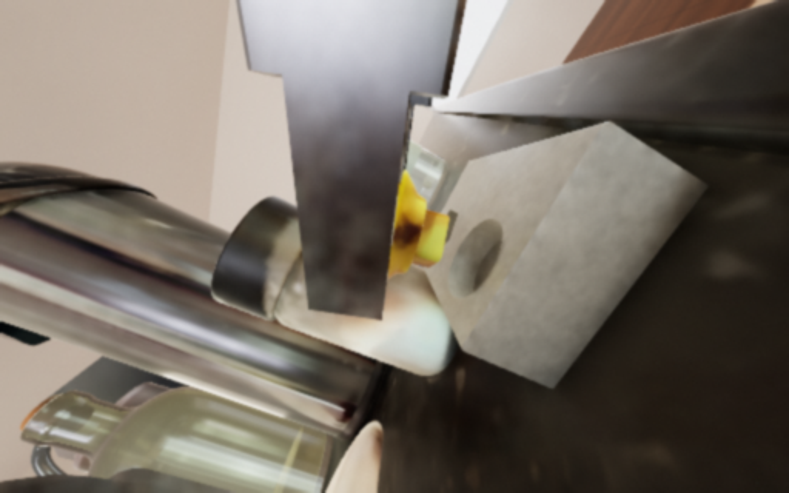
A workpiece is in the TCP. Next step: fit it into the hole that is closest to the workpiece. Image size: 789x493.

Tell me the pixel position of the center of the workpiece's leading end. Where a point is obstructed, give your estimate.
[439, 243]
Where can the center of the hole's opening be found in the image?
[472, 257]
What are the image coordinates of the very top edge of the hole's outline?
[492, 218]
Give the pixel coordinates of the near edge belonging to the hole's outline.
[493, 267]
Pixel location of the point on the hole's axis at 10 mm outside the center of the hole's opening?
[443, 243]
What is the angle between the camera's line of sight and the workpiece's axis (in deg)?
77
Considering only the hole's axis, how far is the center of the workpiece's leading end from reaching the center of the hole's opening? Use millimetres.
10 mm
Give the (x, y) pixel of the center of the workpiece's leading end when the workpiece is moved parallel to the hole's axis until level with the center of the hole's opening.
[465, 256]
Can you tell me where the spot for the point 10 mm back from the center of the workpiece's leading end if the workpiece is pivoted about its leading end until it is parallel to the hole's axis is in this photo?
[411, 229]
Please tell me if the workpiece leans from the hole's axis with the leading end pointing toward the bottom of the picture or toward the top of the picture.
Up
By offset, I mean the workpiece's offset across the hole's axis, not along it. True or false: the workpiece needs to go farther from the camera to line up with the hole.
False
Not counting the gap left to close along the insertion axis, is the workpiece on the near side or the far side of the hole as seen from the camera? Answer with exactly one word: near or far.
far
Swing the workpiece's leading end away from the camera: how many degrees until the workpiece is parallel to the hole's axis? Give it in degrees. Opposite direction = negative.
5
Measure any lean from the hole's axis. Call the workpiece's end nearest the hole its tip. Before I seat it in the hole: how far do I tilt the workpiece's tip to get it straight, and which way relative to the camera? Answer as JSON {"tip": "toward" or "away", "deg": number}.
{"tip": "away", "deg": 5}
